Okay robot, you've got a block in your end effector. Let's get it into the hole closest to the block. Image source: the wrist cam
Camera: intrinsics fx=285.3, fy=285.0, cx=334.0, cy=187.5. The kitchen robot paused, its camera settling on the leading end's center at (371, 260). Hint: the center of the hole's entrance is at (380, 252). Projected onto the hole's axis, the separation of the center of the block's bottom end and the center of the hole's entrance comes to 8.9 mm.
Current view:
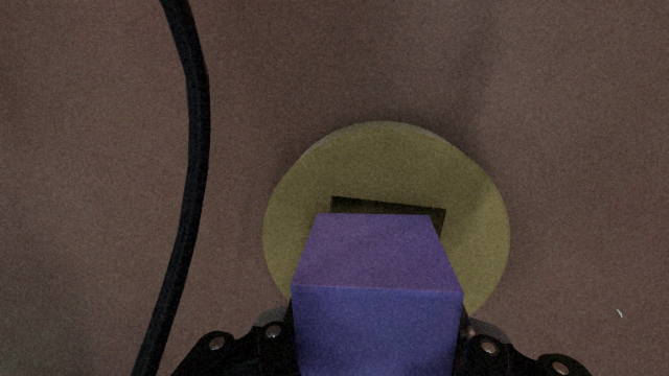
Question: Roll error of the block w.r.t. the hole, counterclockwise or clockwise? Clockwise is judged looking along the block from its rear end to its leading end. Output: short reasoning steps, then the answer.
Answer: Across its leading end, its midline runs from (319, 259) to (424, 262)
Matched to the hole, that would run from (319, 254) to (423, 267)
So it's rolled about 7° counterclockwise
Final answer: counterclockwise
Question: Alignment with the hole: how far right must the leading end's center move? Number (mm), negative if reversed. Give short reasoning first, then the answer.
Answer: Leading end at (371, 260), hole at (380, 252)
Gap along the axis ≈ 8.9 mm
Pushed straight in, it lands at (370, 252)
Its miss has a component of 9.3 px left
Scale that way ≈ 1.66 px/mm
Offset = 9.3 / 1.66 = 5.6 mm
Final answer: +5.6
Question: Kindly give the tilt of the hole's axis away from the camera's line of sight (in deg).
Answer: 33
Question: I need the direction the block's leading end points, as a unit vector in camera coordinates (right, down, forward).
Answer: [0.11, -0.35, 0.93]
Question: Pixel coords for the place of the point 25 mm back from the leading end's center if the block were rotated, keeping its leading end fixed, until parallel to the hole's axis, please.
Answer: (371, 290)
